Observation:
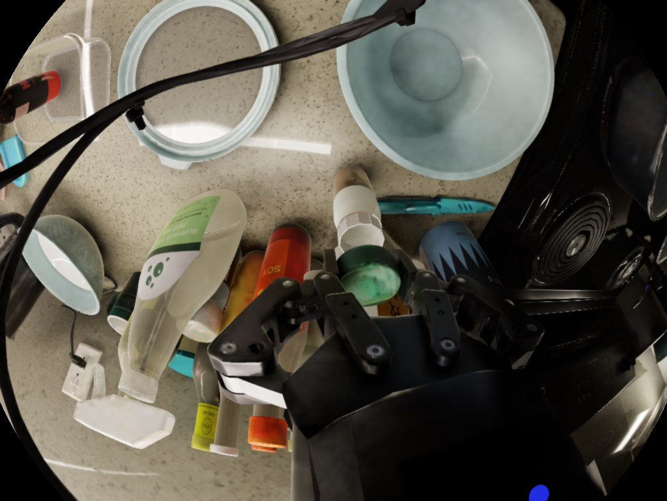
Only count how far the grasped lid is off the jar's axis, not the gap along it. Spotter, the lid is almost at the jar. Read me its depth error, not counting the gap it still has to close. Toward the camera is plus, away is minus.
+7 mm
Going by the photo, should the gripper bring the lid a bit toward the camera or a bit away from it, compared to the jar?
A bit away from the camera, 7 mm.
